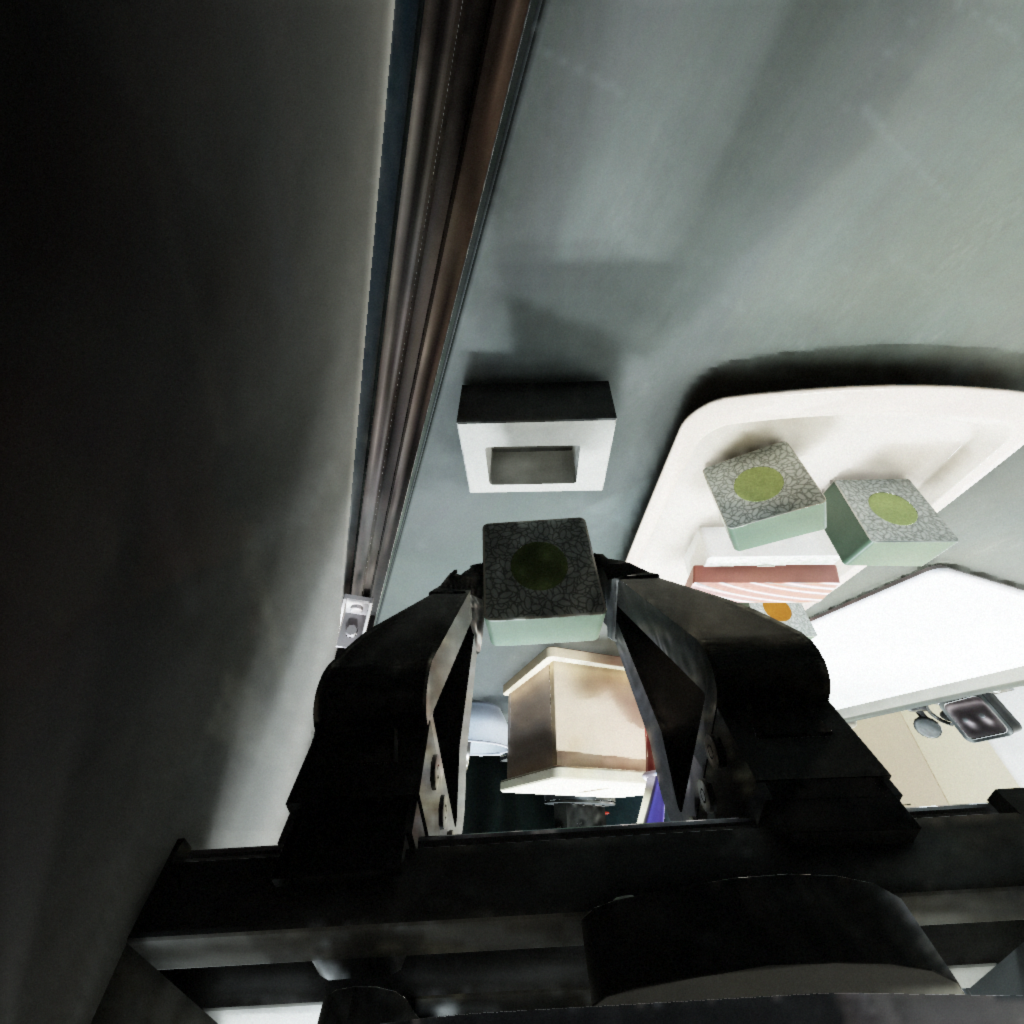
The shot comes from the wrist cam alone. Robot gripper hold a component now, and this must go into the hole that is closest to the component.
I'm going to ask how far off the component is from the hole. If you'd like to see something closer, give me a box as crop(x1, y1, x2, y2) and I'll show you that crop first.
crop(360, 410, 680, 730)
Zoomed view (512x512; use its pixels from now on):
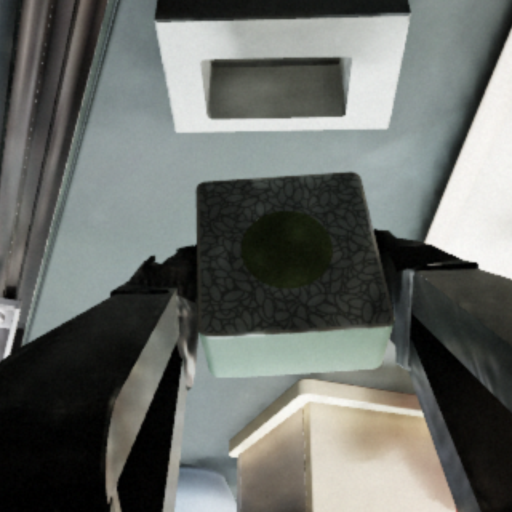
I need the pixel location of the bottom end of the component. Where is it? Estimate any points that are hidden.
[278, 201]
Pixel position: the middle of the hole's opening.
[276, 89]
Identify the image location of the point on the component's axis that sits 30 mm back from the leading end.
[289, 320]
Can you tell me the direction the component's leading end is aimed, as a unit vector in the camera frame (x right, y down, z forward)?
[-0.04, -0.79, 0.62]
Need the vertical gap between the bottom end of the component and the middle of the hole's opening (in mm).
34.1 mm
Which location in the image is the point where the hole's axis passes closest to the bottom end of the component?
[278, 194]
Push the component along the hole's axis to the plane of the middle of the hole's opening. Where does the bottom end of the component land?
[275, 96]
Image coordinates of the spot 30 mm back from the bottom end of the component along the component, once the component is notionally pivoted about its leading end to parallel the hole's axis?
[280, 320]
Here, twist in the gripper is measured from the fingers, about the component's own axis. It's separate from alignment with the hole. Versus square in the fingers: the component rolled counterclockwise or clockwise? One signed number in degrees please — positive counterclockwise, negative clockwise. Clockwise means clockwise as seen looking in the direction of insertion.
1
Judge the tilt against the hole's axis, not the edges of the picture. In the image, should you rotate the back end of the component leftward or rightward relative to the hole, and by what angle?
Leftward, 3°
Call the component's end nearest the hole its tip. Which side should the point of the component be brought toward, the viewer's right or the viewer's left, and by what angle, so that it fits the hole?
The viewer's right, 3°
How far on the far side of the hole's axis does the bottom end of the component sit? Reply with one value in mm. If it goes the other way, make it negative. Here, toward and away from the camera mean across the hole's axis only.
2.5
